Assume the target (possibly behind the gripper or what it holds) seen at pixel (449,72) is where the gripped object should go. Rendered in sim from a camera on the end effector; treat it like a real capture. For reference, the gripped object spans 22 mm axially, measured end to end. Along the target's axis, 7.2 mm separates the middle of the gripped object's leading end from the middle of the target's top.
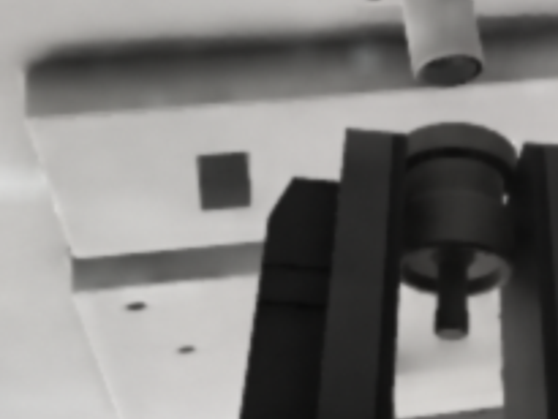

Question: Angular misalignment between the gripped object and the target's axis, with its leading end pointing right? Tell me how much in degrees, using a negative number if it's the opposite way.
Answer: 9
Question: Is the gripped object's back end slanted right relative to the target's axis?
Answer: No
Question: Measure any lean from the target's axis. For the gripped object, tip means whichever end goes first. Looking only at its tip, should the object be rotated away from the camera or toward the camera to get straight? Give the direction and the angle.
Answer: Toward the camera, 8°
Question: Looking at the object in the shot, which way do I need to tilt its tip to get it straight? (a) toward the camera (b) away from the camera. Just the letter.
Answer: a
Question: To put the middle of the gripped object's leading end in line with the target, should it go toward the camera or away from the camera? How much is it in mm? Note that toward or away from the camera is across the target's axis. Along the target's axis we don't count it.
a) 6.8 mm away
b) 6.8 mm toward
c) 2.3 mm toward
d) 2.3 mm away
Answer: b
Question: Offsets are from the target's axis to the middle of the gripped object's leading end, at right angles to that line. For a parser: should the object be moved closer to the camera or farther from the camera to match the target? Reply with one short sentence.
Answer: It should be moved closer to the camera.
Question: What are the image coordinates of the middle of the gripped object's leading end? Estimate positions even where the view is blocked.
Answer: (454, 154)
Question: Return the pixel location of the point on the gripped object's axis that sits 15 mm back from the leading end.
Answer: (452, 272)
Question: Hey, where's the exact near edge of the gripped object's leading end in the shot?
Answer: (449, 120)
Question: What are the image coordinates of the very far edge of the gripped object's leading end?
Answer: (459, 186)
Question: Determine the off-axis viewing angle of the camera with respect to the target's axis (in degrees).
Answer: 62
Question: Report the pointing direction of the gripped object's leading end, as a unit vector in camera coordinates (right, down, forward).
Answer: [0.03, -0.79, 0.61]
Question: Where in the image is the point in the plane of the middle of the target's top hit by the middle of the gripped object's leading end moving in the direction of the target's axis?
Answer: (444, 100)
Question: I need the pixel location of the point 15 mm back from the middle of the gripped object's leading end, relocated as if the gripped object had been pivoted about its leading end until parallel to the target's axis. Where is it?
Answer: (476, 277)
